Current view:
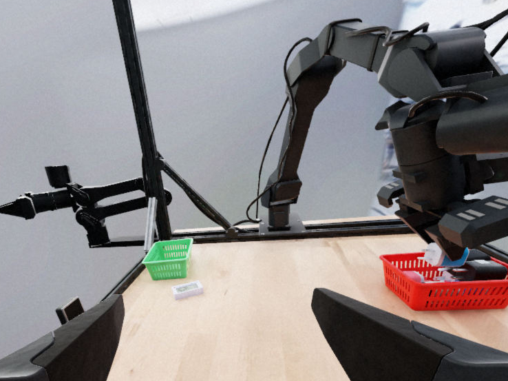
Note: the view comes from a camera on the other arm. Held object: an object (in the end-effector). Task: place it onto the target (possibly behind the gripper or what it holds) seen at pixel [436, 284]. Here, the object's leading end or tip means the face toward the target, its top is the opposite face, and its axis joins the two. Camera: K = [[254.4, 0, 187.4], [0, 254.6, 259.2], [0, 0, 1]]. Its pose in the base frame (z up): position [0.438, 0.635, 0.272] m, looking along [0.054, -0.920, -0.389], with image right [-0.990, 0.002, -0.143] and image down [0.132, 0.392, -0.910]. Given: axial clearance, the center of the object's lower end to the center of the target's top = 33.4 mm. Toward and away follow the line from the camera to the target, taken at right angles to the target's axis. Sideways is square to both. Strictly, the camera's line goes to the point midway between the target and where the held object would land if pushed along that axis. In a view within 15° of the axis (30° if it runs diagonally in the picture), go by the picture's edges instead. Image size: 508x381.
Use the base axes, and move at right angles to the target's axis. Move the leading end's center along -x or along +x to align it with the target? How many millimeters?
0.4 mm +x

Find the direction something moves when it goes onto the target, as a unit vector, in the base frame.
[0.00, 0.00, -1.00]

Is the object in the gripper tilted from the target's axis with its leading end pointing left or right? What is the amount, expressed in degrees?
3° left

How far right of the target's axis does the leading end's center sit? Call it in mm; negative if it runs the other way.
0.1

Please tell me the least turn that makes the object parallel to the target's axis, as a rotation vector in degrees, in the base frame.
[2, 3, 0]

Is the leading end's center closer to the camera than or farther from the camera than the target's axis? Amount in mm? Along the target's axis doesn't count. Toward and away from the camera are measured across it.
Unclear from this view: probably between 12.0 mm closer and 3.0 mm farther. A closer look or another angle would help.

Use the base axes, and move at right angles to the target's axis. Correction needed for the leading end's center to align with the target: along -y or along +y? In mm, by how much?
0.3 mm +y

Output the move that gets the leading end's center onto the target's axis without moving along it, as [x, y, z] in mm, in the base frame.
[0.4, 0.3, 0.0]
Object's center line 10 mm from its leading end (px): (444, 258)
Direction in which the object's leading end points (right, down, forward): [0.10, 0.90, 0.42]
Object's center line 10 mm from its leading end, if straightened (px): (443, 257)
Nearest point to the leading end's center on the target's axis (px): (441, 264)
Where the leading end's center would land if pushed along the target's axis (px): (436, 283)
